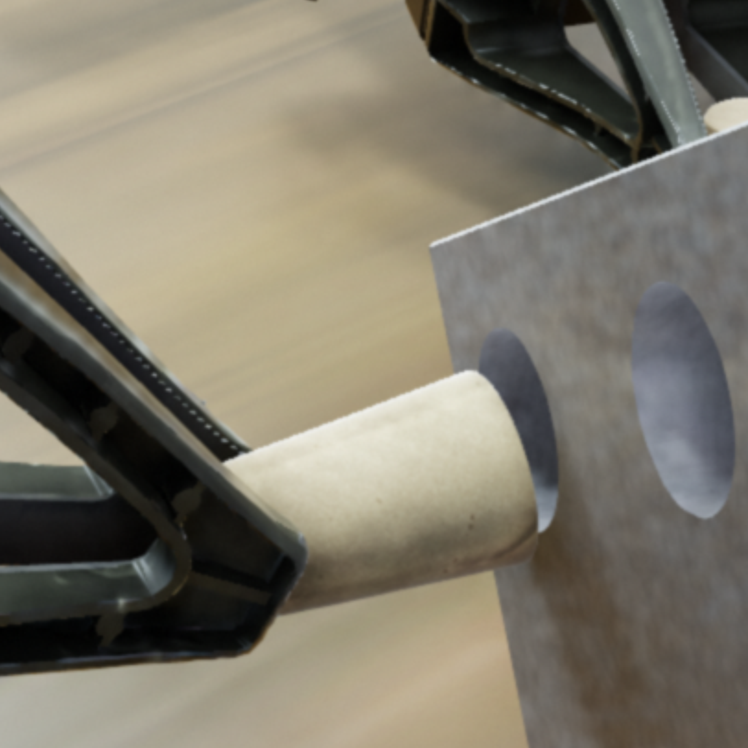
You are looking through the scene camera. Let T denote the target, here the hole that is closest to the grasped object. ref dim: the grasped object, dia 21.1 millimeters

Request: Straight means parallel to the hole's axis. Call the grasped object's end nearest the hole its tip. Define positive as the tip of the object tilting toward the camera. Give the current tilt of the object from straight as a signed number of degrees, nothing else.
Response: 2
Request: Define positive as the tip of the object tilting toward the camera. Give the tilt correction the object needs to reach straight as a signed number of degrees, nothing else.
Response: -2
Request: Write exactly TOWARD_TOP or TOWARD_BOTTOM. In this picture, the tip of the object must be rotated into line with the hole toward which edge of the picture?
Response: TOWARD_BOTTOM
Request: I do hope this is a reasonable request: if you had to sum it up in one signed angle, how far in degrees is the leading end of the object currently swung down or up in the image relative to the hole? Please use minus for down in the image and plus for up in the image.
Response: +5°
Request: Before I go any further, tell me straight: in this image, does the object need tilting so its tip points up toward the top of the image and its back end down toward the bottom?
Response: No
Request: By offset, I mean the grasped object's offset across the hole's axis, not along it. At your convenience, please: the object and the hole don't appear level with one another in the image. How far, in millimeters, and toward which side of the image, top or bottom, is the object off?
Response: Toward the bottom, 3.3 mm
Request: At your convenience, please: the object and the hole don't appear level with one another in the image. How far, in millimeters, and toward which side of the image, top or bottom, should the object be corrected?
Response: Toward the top, 3.3 mm
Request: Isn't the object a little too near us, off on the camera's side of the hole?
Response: Yes
